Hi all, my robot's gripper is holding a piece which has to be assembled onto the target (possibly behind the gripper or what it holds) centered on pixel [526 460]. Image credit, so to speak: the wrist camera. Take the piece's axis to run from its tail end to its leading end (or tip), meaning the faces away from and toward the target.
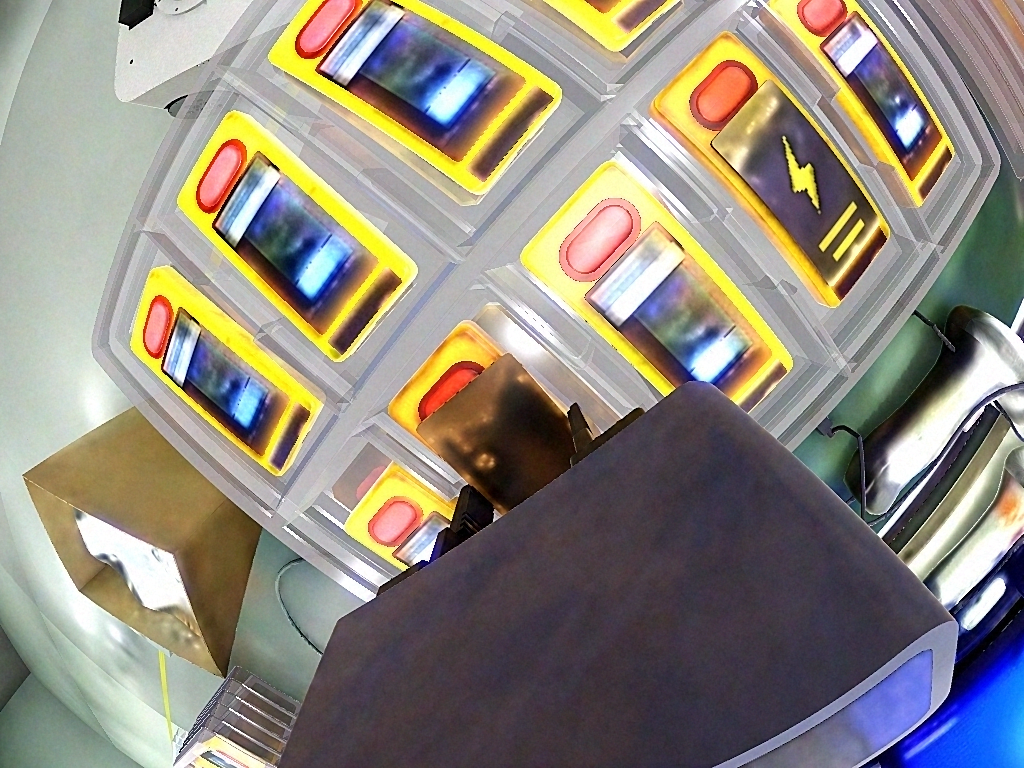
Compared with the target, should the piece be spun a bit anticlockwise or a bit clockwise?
anticlockwise
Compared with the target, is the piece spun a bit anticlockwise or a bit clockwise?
clockwise
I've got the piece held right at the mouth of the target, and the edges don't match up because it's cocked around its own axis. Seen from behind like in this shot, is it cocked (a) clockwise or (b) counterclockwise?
a
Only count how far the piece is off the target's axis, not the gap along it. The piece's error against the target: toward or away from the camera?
Toward
